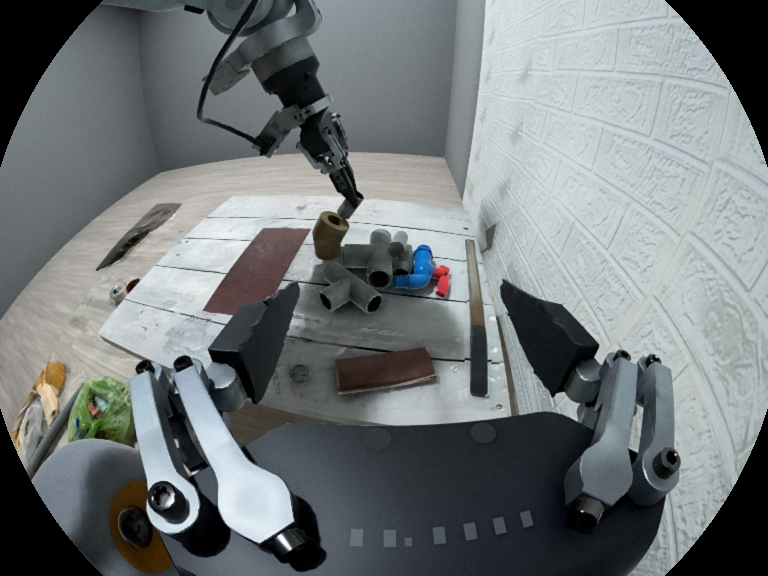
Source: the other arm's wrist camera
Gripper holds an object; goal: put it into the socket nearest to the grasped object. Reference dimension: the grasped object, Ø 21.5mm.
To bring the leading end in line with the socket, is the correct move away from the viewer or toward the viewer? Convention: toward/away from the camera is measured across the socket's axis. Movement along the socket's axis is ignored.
Toward
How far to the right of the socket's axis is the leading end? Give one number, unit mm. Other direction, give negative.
5.8
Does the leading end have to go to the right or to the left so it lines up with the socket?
Left
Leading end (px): [343, 214]
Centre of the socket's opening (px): [335, 220]
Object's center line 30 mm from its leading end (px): [354, 198]
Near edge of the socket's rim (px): [333, 223]
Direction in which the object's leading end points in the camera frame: [-0.59, 0.59, 0.55]
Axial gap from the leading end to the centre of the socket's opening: 7.6 mm
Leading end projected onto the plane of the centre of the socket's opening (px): [340, 218]
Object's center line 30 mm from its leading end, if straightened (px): [352, 197]
